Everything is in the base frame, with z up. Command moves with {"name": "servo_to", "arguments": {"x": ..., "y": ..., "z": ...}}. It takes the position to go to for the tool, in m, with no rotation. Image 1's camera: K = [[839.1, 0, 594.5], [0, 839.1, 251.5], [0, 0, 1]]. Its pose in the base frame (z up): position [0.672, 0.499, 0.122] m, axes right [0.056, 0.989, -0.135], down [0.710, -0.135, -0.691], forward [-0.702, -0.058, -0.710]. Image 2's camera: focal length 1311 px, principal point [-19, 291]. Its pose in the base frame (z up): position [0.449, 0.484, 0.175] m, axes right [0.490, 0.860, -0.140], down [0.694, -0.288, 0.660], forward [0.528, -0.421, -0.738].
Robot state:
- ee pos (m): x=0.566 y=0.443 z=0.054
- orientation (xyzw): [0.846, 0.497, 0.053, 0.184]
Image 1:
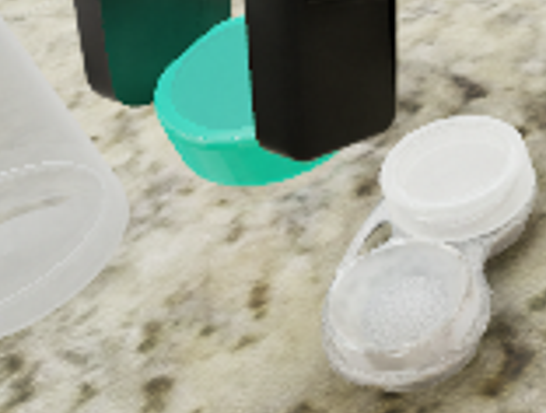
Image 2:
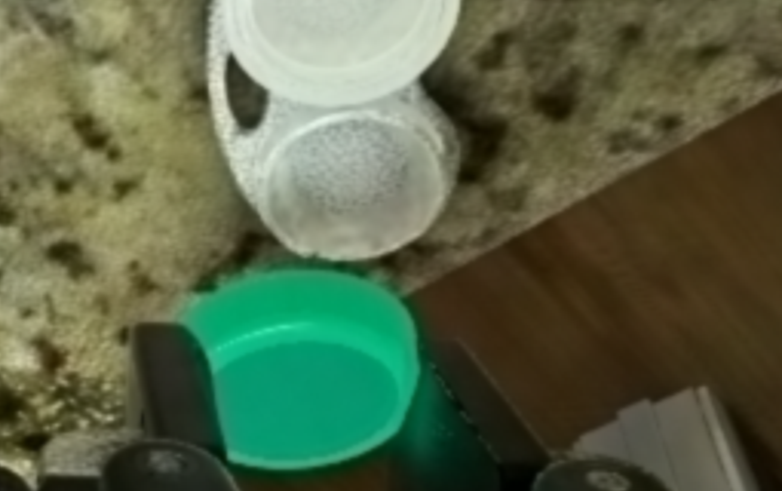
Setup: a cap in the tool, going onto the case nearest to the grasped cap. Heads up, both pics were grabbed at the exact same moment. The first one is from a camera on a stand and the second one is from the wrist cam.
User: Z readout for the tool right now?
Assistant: 0.054 m
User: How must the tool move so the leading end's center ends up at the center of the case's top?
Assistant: {"name": "servo_to", "arguments": {"x": 0.572, "y": 0.451, "z": 0.017}}
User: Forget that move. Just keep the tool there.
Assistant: {"name": "servo_to", "arguments": {"x": 0.566, "y": 0.443, "z": 0.054}}
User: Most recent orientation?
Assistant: [0.846, 0.497, 0.053, 0.184]
